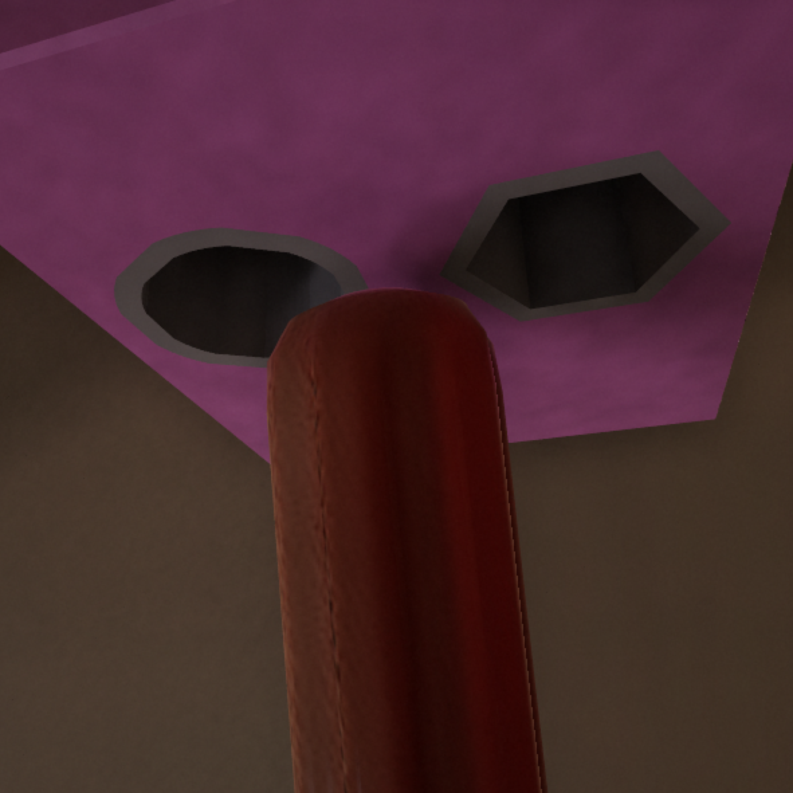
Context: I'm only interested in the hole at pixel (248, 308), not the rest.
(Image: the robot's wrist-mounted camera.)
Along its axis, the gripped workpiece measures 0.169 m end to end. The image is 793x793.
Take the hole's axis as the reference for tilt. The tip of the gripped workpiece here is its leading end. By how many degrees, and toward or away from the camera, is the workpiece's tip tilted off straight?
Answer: 15.1 degrees, toward the camera.
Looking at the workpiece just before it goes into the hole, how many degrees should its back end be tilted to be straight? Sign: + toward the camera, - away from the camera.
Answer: +15.1°
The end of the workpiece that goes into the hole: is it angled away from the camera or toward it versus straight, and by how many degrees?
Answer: Toward the camera, 15.1°
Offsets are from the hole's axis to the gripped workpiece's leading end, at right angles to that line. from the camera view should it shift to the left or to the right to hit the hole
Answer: to the left
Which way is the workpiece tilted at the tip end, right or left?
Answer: Left
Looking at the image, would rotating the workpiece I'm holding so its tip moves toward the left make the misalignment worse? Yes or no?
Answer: Yes
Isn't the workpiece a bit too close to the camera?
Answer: Yes
